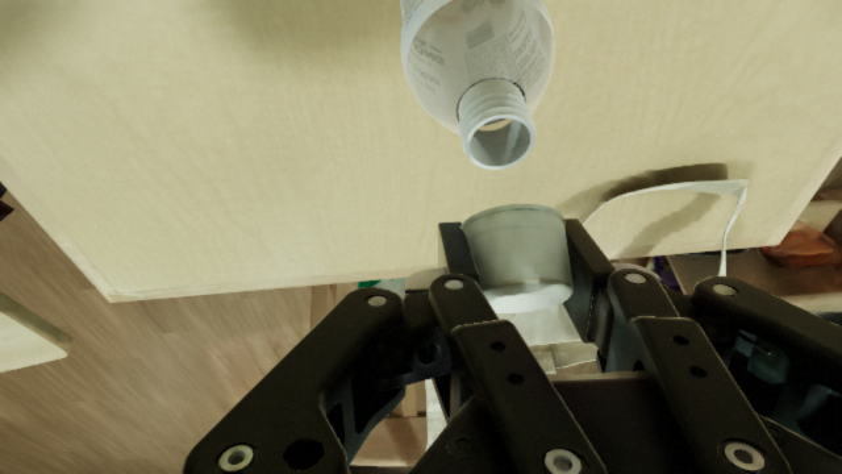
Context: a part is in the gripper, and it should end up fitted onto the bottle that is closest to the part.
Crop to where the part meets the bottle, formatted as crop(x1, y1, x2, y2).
crop(340, 10, 680, 350)
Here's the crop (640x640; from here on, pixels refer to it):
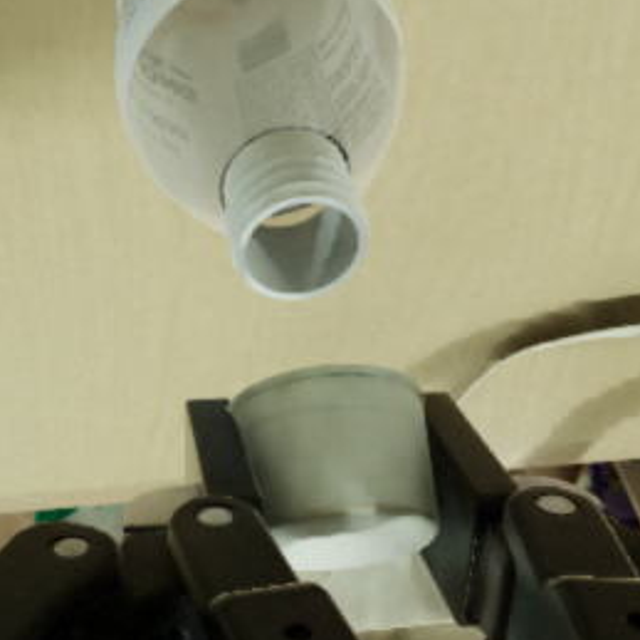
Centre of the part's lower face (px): (322, 407)
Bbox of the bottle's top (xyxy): [235, 195, 368, 300]
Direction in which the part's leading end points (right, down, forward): [-0.04, -0.91, 0.40]
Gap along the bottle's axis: 39.4 mm
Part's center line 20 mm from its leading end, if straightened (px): (345, 506)
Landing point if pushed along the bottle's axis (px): (285, 253)
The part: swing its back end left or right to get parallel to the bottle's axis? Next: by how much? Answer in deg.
Right, 5.9°
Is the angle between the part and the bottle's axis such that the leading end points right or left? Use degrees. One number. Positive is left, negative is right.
-5.9
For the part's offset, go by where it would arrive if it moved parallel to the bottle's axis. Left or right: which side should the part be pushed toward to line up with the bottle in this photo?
right
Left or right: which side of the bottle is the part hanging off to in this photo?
left
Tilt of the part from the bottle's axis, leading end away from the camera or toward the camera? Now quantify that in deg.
Toward, 16.1°
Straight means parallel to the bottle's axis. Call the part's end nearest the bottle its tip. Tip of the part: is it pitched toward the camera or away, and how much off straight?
Toward, 16.1°
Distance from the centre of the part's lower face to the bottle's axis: 3.0 mm
